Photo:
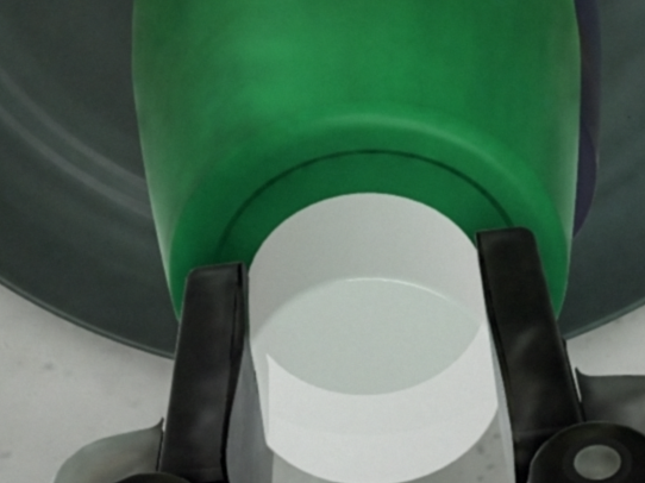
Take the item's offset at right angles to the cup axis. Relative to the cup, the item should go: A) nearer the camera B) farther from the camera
B
